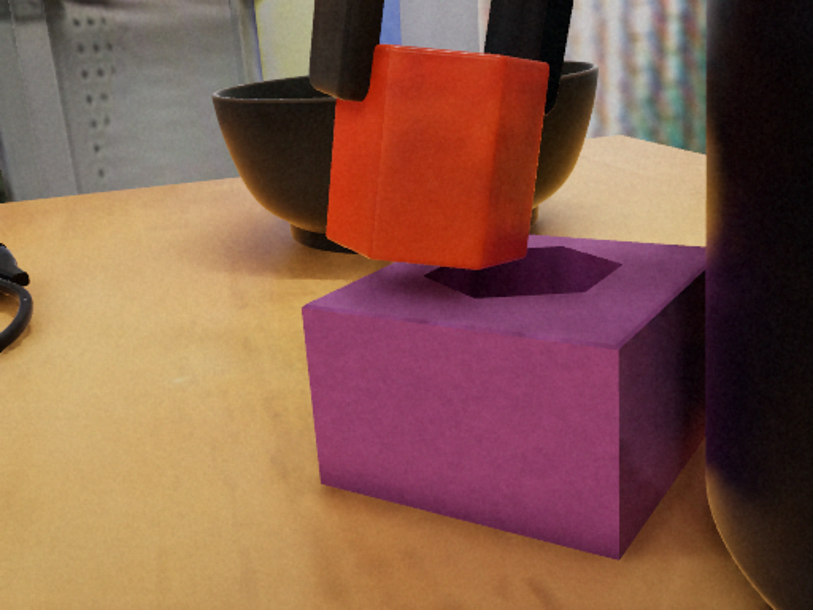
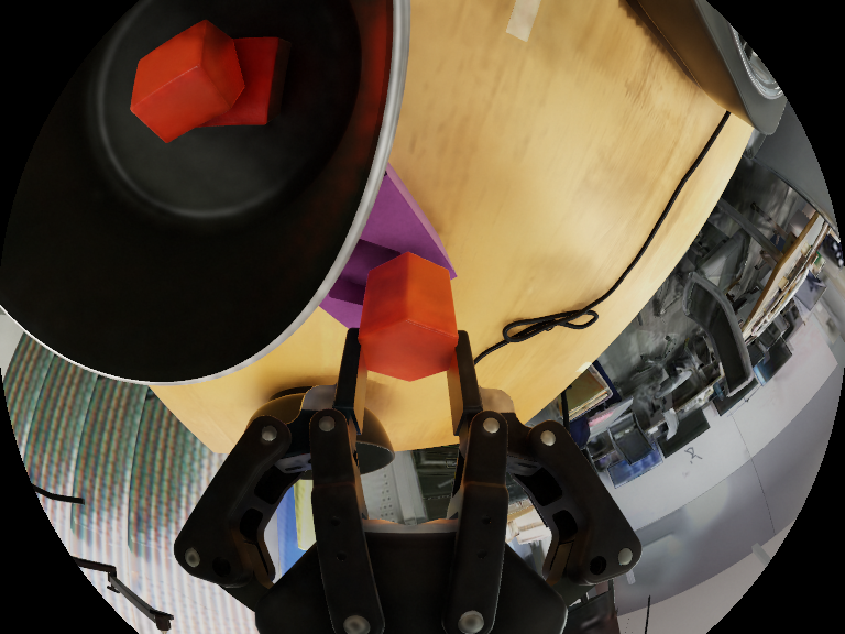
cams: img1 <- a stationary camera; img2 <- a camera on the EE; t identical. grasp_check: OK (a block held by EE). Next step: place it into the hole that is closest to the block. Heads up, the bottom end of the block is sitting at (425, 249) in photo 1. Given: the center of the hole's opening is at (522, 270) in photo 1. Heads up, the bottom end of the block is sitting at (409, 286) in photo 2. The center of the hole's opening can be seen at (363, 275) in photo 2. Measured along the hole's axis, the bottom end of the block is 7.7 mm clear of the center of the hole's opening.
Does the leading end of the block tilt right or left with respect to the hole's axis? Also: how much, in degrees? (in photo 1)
9 degrees left
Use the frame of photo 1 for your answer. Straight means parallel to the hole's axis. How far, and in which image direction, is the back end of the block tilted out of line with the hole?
9° to the right
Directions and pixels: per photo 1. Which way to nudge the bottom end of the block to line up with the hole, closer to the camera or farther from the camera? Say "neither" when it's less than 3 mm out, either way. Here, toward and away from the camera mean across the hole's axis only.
Farther
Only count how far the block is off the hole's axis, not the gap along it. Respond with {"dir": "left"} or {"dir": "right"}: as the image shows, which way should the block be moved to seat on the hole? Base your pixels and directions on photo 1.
{"dir": "right"}
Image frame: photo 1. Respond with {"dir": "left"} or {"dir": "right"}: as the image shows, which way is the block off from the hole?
{"dir": "left"}
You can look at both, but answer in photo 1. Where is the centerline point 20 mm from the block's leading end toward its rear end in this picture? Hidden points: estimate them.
(435, 153)
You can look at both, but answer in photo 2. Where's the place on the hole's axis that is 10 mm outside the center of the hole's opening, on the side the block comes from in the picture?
(364, 289)
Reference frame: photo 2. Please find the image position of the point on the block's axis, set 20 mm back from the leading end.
(408, 317)
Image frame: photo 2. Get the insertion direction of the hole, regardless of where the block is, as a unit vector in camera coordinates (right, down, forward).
[-0.20, -0.73, 0.65]
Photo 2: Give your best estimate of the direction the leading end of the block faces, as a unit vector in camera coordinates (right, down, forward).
[-0.03, -0.74, 0.67]
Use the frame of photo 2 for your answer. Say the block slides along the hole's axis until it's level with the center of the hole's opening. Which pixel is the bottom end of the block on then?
(406, 276)
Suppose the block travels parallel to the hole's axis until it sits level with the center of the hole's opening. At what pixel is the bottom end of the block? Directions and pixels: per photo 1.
(428, 284)
